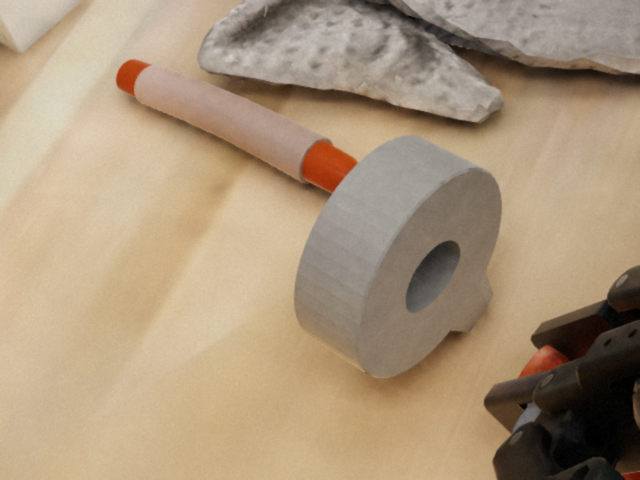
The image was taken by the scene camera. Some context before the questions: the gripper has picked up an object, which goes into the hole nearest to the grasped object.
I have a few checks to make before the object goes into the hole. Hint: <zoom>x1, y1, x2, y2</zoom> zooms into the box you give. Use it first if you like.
<zoom>360, 230, 600, 470</zoom>
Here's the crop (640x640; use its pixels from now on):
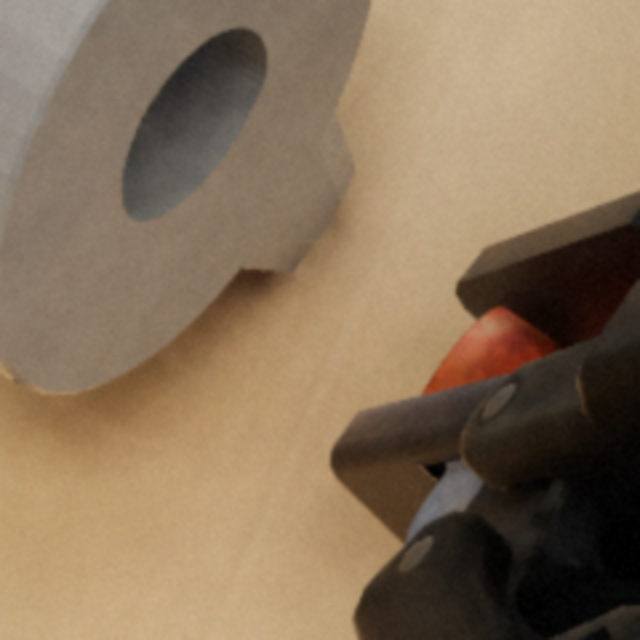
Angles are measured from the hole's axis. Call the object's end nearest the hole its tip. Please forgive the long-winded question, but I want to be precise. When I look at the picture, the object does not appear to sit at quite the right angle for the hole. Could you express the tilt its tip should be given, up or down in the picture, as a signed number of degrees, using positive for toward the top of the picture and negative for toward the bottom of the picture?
-2.4°
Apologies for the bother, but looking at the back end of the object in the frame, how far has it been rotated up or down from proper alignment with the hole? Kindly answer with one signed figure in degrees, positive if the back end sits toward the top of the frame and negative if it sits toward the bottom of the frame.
-2.4°
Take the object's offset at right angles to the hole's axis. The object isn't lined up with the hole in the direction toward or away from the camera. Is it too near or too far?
Too far
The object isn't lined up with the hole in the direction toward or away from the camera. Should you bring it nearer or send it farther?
Nearer
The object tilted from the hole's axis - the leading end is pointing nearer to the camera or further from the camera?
Nearer
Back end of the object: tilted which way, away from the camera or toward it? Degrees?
Away from the camera, 7.3°
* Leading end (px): (450, 380)
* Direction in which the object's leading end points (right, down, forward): [-0.77, -0.50, 0.39]
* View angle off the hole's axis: 65.5°
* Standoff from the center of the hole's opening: 33 mm
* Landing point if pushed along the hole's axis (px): (185, 223)
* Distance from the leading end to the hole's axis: 14 mm
